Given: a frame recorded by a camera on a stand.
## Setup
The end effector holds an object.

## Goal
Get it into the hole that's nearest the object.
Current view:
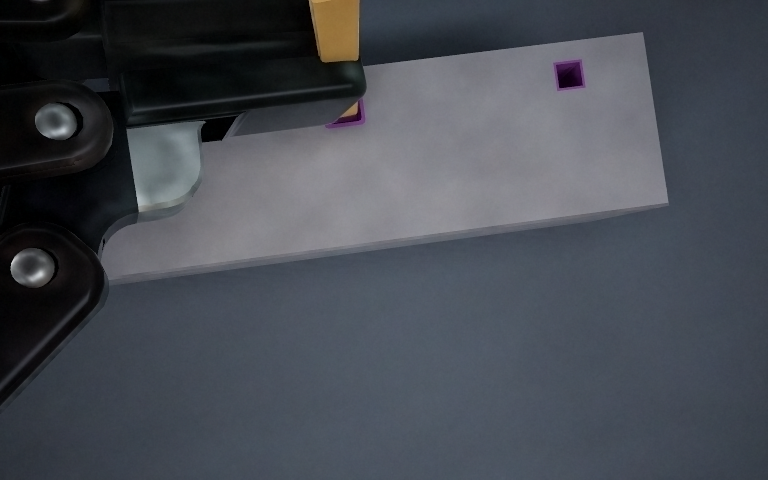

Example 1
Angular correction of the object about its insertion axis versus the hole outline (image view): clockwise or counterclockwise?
clockwise
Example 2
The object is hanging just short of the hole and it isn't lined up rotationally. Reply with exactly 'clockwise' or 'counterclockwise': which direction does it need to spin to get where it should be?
clockwise
